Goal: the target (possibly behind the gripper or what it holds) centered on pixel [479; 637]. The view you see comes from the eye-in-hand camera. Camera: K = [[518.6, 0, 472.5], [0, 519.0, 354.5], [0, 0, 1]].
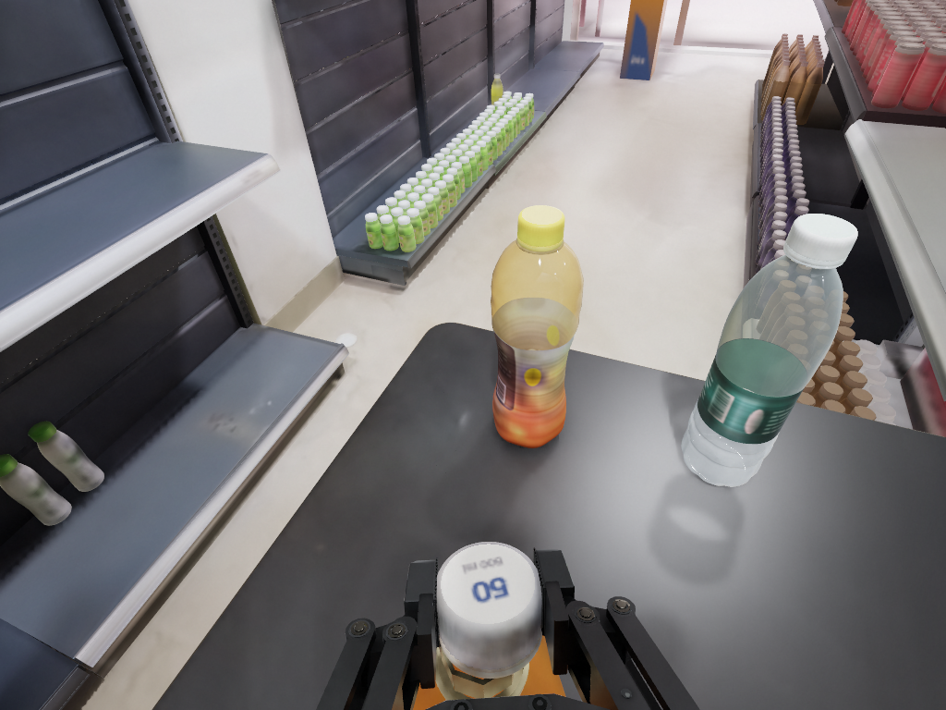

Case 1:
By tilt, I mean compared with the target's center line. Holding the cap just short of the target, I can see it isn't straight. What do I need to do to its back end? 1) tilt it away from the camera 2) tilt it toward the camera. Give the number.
2
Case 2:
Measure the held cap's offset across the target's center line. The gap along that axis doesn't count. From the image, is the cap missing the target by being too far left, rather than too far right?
No
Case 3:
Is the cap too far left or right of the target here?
right
